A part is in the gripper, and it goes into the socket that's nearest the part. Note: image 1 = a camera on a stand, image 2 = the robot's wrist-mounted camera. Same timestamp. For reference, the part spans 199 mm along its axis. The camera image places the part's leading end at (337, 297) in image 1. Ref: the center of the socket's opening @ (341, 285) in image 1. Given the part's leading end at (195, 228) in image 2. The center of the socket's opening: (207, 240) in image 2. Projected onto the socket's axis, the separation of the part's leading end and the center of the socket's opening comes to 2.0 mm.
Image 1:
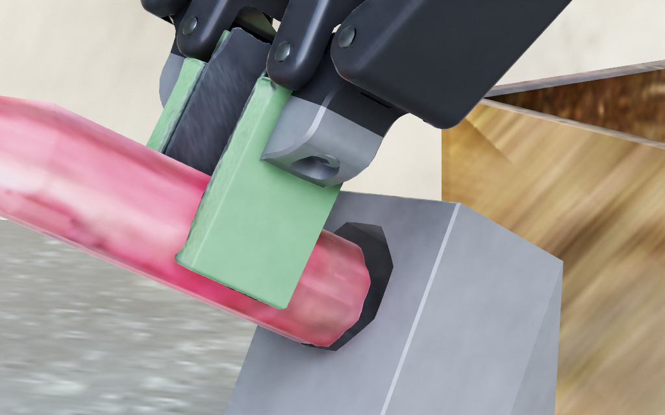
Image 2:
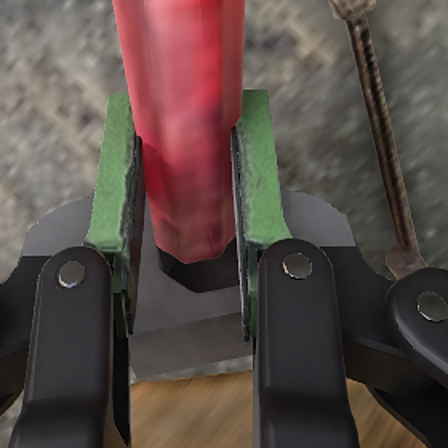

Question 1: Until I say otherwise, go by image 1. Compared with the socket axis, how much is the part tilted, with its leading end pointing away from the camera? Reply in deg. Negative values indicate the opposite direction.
-1
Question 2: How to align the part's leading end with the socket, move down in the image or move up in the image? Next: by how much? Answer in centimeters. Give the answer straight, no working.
Up, 0.27 cm
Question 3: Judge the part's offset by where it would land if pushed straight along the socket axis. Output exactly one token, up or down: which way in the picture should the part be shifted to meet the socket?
up
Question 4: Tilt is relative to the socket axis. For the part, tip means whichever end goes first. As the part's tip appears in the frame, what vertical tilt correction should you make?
Tip tilted down
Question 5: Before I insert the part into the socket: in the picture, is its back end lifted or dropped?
Dropped
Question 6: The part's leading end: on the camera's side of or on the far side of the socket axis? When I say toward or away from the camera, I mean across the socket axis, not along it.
Camera's side
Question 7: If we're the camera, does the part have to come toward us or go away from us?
away from us
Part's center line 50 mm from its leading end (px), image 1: (149, 215)
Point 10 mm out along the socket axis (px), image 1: (307, 268)
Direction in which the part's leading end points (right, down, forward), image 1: [0.73, 0.35, 0.59]
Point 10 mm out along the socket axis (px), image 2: (205, 221)
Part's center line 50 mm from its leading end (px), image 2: (183, 98)
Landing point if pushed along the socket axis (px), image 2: (195, 232)
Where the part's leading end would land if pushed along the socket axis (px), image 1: (344, 301)
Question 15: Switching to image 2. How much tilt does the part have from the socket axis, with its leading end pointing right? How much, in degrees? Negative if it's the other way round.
-1
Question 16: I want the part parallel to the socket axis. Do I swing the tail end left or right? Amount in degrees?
Left, 1 degree
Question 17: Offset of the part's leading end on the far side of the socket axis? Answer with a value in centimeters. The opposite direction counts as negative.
0.30
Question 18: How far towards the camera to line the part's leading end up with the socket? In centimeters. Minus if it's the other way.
0.30
